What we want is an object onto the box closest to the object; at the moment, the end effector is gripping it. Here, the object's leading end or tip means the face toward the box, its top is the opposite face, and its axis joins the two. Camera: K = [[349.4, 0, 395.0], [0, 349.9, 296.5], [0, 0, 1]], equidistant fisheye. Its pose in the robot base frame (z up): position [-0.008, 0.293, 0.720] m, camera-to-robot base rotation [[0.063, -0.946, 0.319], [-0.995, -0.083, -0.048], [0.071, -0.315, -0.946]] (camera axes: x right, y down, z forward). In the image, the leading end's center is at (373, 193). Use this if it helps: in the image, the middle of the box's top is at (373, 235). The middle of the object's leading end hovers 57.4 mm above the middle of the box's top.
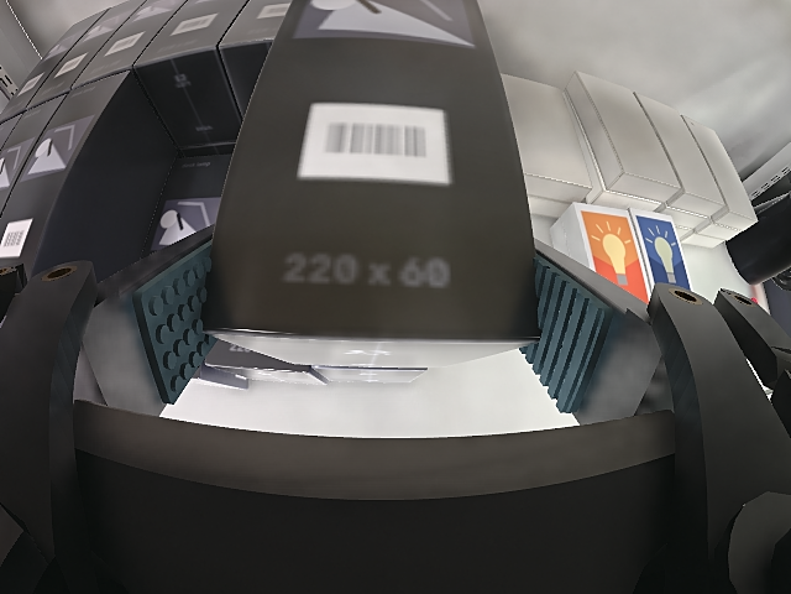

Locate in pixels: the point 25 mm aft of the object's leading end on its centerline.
(375, 167)
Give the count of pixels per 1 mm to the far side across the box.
1.2
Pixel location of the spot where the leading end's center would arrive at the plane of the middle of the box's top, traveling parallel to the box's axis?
(372, 241)
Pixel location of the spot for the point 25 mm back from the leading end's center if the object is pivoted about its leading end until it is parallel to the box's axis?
(374, 164)
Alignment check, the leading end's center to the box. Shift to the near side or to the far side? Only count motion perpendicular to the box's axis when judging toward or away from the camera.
far side
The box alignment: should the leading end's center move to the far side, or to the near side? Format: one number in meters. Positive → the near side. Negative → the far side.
-0.005
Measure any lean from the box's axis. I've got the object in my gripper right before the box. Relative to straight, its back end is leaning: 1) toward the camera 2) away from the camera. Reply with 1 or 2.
1
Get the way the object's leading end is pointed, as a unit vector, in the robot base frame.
[0.07, 0.02, -1.00]
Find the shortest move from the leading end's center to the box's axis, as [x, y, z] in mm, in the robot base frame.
[4.6, -0.4, 0.0]
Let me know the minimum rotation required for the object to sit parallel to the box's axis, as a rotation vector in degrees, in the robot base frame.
[-1, 4, 0]
